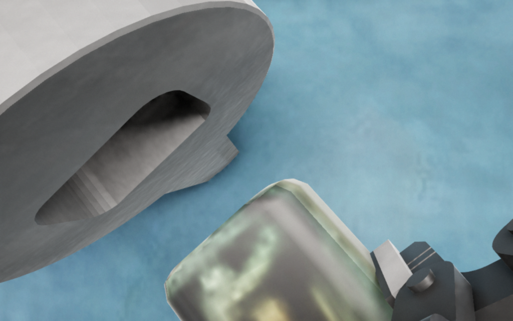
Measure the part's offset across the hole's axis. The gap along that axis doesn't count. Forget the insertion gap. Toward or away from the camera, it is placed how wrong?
Too far away from the camera
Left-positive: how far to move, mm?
10.1 mm
